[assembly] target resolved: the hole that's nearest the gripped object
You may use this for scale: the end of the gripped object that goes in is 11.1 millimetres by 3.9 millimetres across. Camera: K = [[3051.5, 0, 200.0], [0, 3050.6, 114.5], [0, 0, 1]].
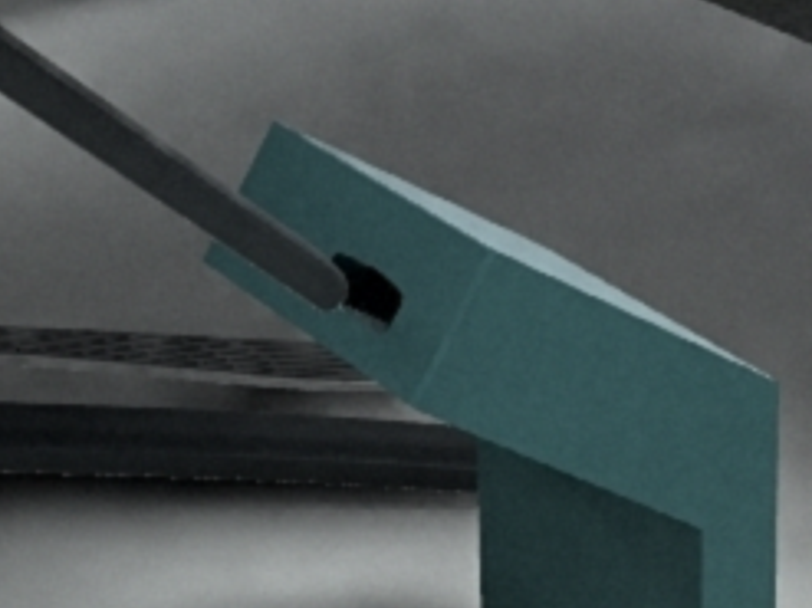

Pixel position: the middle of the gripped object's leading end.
(323, 281)

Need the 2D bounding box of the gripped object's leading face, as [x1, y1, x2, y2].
[288, 248, 356, 318]

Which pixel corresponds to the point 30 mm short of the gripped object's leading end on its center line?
(76, 106)

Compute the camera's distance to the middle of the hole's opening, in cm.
26.4 cm

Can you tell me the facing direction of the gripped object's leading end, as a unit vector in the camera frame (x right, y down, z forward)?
[0.68, 0.49, 0.55]

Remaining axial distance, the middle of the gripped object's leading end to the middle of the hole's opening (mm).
5.4 mm

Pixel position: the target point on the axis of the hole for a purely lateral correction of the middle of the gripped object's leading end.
(314, 270)

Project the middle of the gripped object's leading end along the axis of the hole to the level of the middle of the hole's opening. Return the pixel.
(369, 301)

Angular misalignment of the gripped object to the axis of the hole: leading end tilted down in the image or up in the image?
Down

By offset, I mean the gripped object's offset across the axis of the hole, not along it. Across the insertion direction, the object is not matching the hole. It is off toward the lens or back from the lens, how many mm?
Toward the lens, 1.8 mm.

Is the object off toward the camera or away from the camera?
toward the camera

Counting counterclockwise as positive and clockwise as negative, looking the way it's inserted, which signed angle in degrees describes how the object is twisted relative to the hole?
-5.2°

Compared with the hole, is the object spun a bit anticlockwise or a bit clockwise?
clockwise

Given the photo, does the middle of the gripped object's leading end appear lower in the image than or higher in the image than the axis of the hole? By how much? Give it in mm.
Lower, 0.6 mm

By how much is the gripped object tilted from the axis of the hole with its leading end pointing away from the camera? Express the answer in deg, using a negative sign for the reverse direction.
0.8
